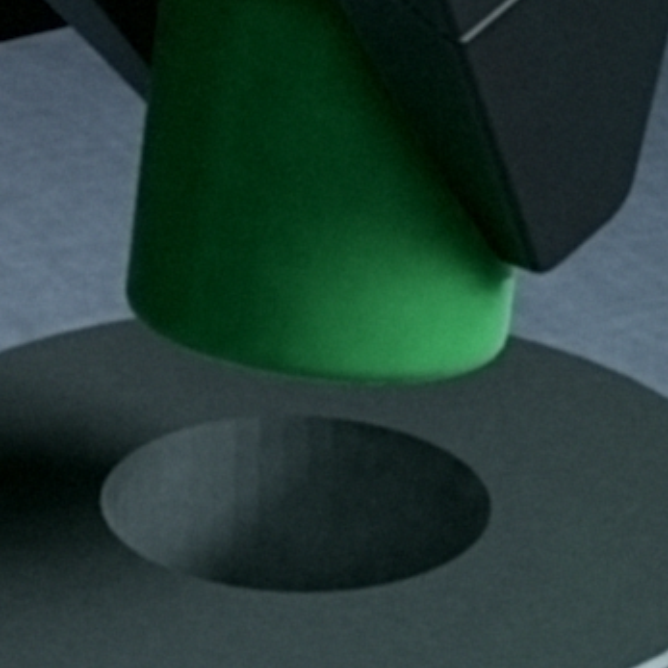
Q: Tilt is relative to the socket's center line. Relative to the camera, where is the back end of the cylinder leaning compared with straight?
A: Away from the camera
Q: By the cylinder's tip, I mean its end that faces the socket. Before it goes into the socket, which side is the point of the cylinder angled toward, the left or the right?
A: It's angled toward the left.
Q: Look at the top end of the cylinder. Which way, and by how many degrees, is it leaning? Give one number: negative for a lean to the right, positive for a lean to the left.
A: -6°
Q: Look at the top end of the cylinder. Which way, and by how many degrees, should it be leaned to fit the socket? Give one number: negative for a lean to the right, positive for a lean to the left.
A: +6°
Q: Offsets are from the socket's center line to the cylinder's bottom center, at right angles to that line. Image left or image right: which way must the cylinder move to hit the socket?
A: Image left
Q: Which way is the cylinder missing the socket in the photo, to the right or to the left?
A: It's missing it to the right.
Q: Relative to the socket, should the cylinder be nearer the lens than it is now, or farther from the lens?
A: Farther
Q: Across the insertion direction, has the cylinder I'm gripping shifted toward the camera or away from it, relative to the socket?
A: It has shifted toward the camera.
